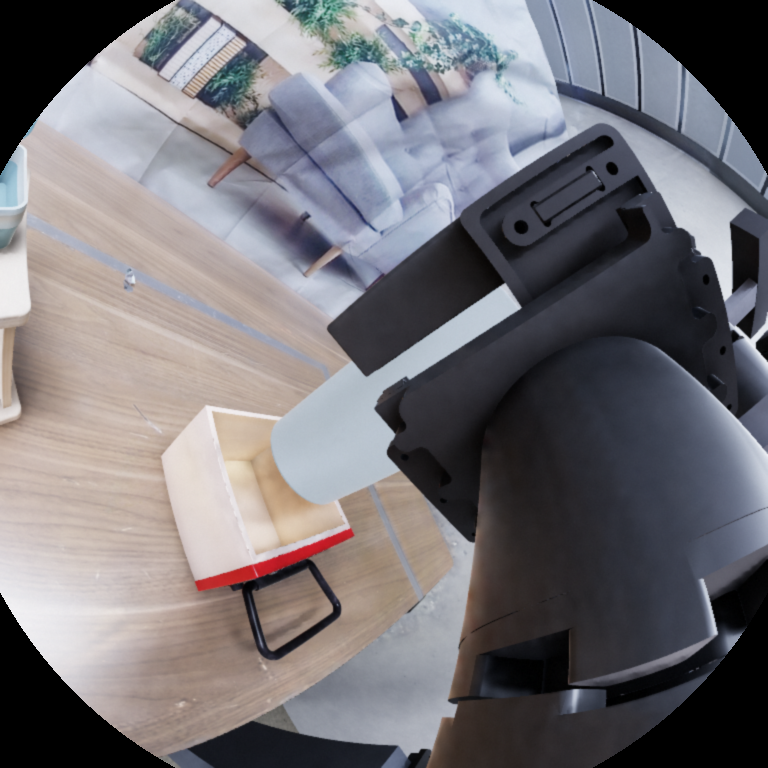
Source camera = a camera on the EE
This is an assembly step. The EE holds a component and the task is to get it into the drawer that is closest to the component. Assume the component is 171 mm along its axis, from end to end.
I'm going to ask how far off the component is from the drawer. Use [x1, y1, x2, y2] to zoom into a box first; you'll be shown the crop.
[110, 380, 380, 650]
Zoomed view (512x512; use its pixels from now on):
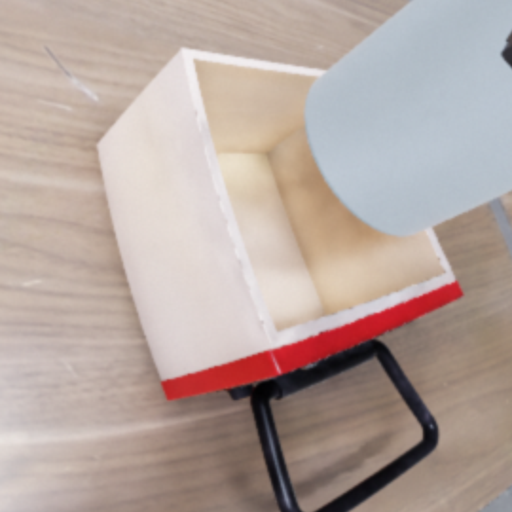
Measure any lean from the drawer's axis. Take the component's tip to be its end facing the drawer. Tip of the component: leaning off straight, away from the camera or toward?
Toward
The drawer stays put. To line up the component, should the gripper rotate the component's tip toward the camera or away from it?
Rotate the tip 3° away from the camera.
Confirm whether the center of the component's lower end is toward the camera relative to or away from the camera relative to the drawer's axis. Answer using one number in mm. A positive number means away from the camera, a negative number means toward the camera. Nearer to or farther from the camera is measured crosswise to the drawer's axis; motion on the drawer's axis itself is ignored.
5
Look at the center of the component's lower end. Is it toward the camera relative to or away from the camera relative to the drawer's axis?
away
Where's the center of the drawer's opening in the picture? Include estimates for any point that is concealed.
(326, 181)
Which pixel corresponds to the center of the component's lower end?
(370, 153)
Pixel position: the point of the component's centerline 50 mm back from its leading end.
(470, 91)
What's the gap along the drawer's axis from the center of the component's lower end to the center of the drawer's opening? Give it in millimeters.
23 mm
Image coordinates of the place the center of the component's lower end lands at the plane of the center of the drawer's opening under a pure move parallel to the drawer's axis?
(333, 176)
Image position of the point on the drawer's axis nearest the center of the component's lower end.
(364, 158)
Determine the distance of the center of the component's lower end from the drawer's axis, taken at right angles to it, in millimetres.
5 mm
